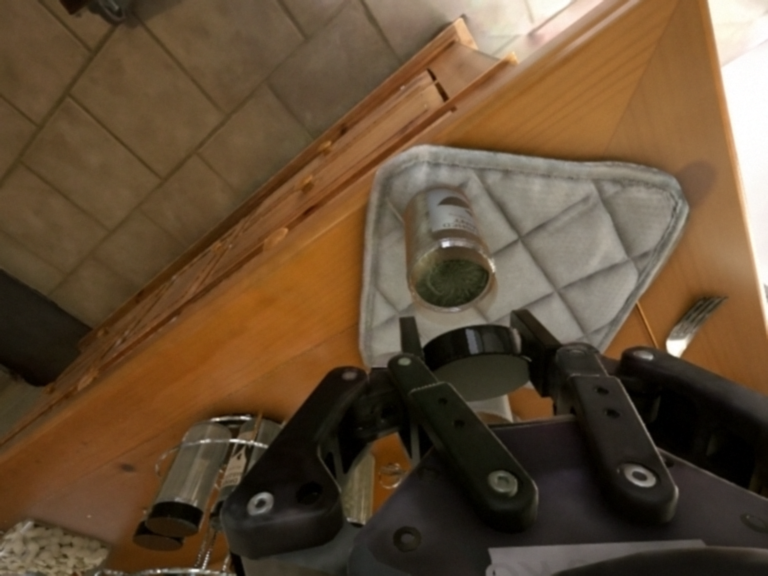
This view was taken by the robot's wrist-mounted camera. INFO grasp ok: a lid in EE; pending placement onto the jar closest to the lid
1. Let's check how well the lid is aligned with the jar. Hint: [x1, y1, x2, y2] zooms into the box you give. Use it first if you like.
[350, 170, 600, 420]
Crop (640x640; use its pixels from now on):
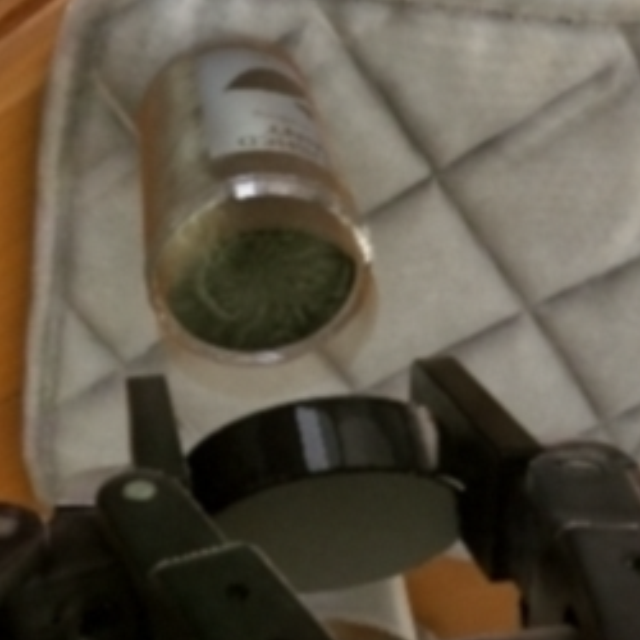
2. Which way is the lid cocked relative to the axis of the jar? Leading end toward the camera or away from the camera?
toward
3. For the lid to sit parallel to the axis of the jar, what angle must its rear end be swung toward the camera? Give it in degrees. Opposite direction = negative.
15
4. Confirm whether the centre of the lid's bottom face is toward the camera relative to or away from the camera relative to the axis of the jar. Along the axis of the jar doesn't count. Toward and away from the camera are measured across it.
away
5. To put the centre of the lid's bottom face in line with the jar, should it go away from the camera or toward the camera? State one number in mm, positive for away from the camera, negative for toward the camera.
-10.1
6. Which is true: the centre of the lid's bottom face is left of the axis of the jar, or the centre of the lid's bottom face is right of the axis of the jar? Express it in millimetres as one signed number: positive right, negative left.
1.9
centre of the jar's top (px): x=266, y=317
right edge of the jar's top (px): x=379, y=294
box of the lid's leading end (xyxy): [173, 393, 452, 531]
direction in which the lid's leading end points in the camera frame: [-0.05, -0.77, 0.63]
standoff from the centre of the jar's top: 29.1 mm
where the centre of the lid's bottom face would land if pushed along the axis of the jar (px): x=285, y=356
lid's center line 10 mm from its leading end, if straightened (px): x=321, y=517
